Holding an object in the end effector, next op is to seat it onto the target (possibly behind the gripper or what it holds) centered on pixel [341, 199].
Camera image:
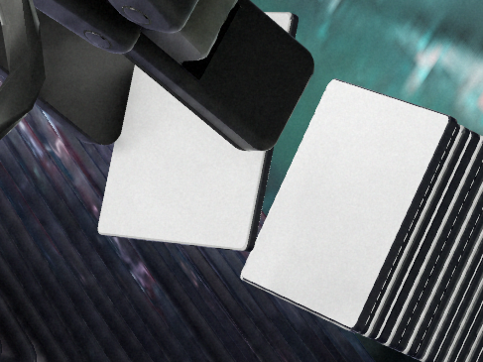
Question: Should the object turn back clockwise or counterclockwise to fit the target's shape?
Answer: clockwise

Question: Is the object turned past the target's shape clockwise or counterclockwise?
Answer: counterclockwise

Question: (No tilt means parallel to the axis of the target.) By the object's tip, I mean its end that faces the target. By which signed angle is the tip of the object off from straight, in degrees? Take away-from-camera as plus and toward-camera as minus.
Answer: +9°

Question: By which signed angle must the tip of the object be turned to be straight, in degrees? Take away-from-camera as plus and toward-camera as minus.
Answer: -9°

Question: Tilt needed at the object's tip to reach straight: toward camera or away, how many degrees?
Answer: Toward, 9°

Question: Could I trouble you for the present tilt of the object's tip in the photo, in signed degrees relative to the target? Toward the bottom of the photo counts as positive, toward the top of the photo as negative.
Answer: -8°

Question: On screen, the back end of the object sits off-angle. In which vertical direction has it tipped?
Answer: Down
